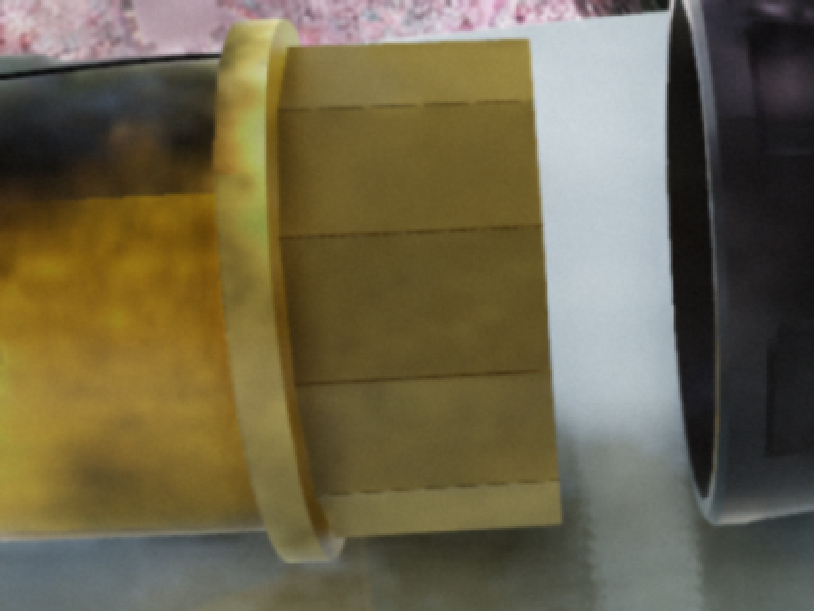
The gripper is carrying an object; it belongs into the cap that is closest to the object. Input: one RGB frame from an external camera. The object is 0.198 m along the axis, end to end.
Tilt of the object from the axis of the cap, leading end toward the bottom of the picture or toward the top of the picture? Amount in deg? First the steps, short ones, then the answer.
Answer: Leading end at (546, 285)
30 mm back along its center line: (226, 301)
If it were straight, that would be at (226, 301)
The difference has a component of 0.2 px toward the bottom of the picture
At about 10.78 px/mm, that's 0.2 / 10.78 = 0.0 mm
Its tail end leans asin(0.0 / 30) = 0° that way
=> 0°
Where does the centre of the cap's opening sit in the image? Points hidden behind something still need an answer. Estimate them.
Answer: (689, 256)
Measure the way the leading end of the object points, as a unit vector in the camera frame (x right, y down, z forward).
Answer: [0.99, -0.07, 0.11]
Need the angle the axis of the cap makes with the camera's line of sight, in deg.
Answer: 85°
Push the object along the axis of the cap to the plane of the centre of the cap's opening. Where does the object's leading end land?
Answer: (689, 278)
